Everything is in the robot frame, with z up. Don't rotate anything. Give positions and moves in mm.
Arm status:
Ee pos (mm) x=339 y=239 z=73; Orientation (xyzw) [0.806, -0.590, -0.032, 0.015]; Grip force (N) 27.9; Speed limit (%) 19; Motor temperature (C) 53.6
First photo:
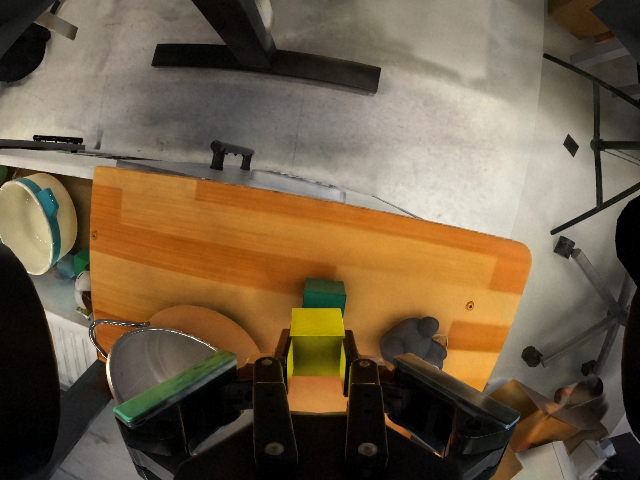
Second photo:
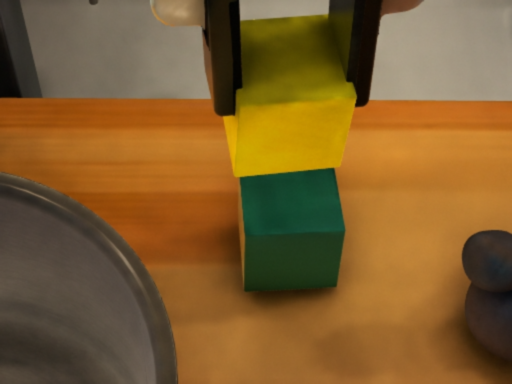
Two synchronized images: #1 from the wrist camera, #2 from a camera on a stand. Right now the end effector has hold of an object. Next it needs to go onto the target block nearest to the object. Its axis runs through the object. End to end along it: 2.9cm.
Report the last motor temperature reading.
53.6 C

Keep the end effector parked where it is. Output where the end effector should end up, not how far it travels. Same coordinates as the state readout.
x=339 y=239 z=73
